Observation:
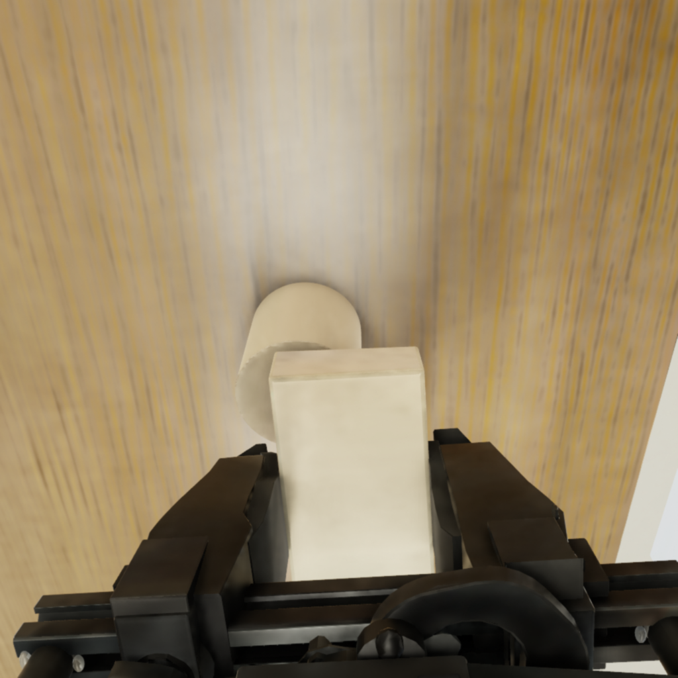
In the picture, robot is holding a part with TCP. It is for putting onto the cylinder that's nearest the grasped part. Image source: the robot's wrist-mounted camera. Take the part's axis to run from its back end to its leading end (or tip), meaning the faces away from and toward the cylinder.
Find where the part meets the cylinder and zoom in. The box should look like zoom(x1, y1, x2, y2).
zoom(230, 280, 600, 650)
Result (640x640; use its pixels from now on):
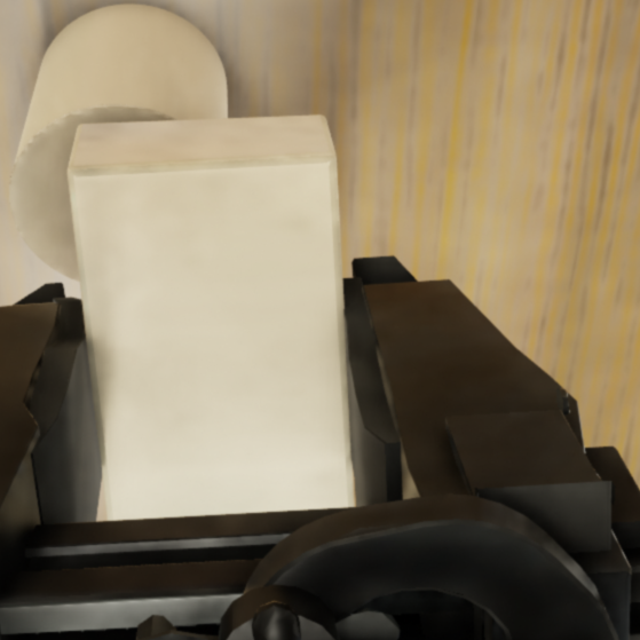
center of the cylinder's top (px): [118, 202]
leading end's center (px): [220, 337]
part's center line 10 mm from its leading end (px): [219, 380]
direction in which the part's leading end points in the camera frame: [0.03, -0.32, 0.95]
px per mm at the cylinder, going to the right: 7.6
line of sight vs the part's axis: 30 deg
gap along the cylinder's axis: 10.9 mm
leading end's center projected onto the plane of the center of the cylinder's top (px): [219, 283]
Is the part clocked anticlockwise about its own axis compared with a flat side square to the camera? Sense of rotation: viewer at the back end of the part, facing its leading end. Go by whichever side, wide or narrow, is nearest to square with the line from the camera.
yes
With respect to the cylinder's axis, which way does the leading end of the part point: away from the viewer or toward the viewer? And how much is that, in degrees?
12 deg away
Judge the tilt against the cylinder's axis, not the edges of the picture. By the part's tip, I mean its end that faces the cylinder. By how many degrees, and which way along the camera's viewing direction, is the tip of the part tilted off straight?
12° away from the camera
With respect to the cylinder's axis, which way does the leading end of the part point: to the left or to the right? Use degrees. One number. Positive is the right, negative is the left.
1
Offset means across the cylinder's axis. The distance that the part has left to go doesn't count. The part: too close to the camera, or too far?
Too far
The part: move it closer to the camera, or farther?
Closer
